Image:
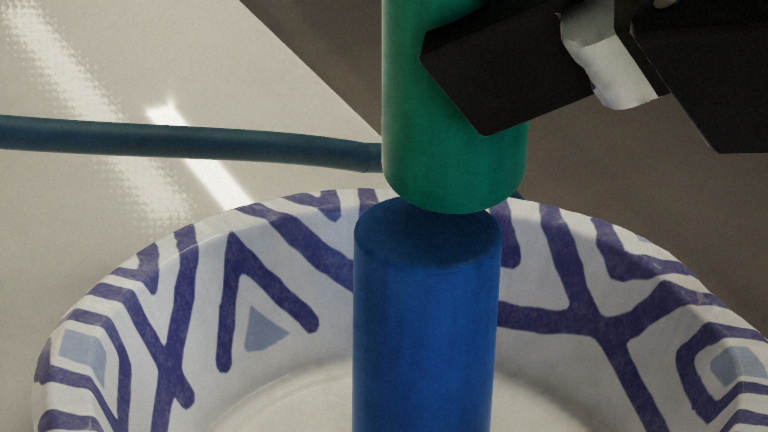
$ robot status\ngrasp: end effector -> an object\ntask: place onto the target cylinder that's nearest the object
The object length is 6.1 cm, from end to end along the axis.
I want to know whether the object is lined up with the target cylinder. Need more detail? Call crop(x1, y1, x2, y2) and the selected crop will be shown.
crop(220, 0, 650, 430)
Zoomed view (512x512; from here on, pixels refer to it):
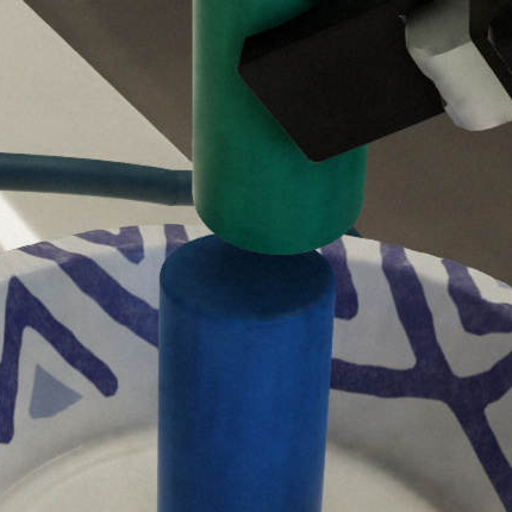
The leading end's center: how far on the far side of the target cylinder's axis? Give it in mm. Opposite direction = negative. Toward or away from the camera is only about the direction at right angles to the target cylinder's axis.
7.2
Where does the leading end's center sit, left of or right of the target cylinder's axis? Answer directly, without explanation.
right
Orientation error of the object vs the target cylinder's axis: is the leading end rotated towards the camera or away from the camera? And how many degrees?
away, 14°
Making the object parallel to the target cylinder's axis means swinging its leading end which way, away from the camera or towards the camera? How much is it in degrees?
towards, 14°
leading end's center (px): (277, 198)
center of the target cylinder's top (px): (247, 272)
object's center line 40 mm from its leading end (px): (285, 4)
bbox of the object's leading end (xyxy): [193, 142, 363, 257]
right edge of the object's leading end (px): (363, 201)
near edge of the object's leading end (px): (276, 257)
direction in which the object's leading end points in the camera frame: [0.00, 0.72, 0.70]
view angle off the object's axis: 47°
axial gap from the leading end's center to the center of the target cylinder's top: 10.1 mm
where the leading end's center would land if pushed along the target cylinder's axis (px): (275, 250)
